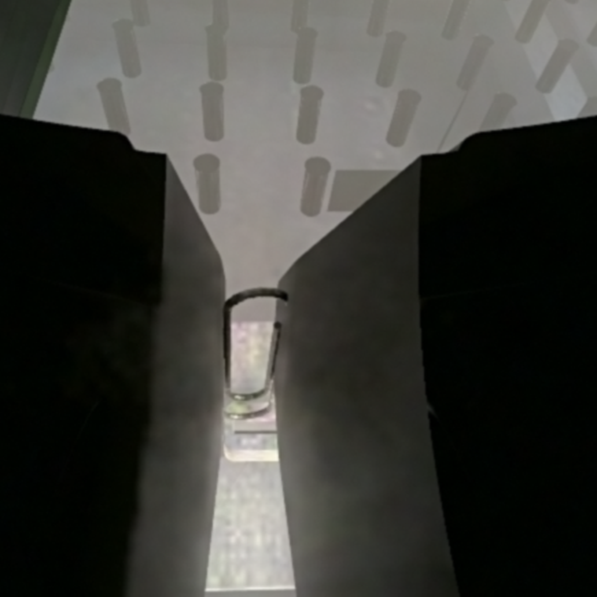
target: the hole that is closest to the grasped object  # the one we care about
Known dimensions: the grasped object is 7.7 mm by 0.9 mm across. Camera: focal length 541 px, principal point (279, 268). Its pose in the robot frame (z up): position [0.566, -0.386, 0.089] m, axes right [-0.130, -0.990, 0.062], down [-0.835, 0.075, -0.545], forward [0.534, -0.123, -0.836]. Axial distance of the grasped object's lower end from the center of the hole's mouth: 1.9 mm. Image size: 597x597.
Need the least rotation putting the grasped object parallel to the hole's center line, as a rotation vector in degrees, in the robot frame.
[-1, 0, 0]
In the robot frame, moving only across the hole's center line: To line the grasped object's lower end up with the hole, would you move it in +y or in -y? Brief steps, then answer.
Move right ≈ 3.2 mm, along [-0.19, -0.98, 0.00]
Move away from the camera ≈ -0.3 mm, along [0.98, -0.19, 0.00]
y: 3.2 × -0.98 + -0.3 × -0.19 = -3.1 mm
Final answer: -y
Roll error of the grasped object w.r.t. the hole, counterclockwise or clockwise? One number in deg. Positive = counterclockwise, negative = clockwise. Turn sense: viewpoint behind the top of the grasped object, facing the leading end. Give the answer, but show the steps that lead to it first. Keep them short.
Across its leading end, its midline runs from (225, 419) to (266, 415)
Matched to the hole, that would run from (225, 417) to (266, 417)
So it's rolled about 6° counterclockwise
Final answer: 6
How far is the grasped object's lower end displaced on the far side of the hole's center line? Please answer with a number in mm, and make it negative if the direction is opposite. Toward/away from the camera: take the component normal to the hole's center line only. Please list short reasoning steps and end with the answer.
Leading end at (245, 417), hole at (267, 425)
Gap along the axis ≈ 1.9 mm
Pushed straight in, it lands at (245, 421)
Its miss has a component of 1.9 px away from the camera
Scale that way ≈ 6.94 px/mm
Offset = 1.9 / 6.94 = 0.3 mm
Final answer: 0.3
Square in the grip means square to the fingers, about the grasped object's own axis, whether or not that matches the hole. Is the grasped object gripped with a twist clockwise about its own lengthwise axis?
No
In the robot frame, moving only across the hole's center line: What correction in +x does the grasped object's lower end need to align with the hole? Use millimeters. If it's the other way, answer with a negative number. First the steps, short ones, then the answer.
Move right ≈ 3.2 mm, along [-0.19, -0.98, 0.00]
Move away from the camera ≈ -0.3 mm, along [0.98, -0.19, 0.00]
x: 3.2 × -0.19 + -0.3 × 0.98 = -0.9 mm
Final answer: -0.9
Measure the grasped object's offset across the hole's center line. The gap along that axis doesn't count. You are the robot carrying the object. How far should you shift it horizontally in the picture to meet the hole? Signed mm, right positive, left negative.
+3.2 mm
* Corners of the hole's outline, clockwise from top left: (233, 417), (301, 417), (302, 433), (233, 433)
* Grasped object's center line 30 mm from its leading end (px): (253, 316)
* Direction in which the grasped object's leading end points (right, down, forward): [-0.08, 0.55, 0.83]
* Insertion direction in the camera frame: [-0.06, 0.54, 0.84]
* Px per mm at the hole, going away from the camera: 6.9
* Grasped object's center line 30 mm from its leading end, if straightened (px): (248, 316)
